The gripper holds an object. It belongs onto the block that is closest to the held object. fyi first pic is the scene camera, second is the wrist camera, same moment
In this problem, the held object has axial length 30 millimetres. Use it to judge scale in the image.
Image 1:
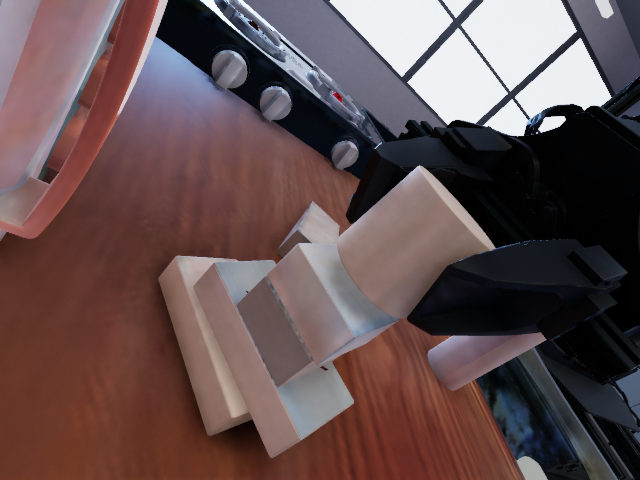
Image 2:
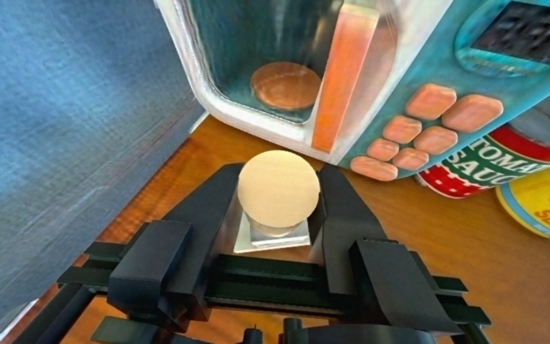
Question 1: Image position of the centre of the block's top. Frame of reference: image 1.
[352, 283]
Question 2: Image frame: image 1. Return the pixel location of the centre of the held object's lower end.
[373, 274]
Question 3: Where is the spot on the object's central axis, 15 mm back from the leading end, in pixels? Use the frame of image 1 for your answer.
[413, 242]
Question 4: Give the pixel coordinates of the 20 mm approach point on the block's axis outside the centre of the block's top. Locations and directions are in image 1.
[402, 241]
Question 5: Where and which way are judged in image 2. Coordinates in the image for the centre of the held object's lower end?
[274, 206]
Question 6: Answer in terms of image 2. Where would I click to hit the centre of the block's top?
[277, 210]
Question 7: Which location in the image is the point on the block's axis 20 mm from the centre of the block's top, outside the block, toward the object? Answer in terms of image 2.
[280, 198]
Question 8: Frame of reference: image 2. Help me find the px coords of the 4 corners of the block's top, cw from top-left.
[248, 188], [300, 183], [310, 235], [250, 242]
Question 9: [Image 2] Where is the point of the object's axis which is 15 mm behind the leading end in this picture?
[276, 197]
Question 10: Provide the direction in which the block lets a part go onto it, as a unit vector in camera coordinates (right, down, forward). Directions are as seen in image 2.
[-0.05, 0.48, 0.88]
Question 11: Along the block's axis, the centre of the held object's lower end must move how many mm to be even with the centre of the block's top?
7.3 mm
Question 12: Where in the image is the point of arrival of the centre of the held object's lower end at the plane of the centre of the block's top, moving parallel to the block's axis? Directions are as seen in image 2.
[273, 210]
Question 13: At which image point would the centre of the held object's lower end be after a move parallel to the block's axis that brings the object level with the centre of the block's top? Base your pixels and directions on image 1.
[355, 288]
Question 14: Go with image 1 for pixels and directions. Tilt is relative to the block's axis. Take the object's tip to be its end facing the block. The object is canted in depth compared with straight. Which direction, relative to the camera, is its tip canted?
Toward the camera
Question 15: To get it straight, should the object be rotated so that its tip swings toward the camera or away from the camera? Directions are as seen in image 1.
Away from the camera
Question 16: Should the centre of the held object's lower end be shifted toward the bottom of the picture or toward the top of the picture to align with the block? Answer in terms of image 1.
Up
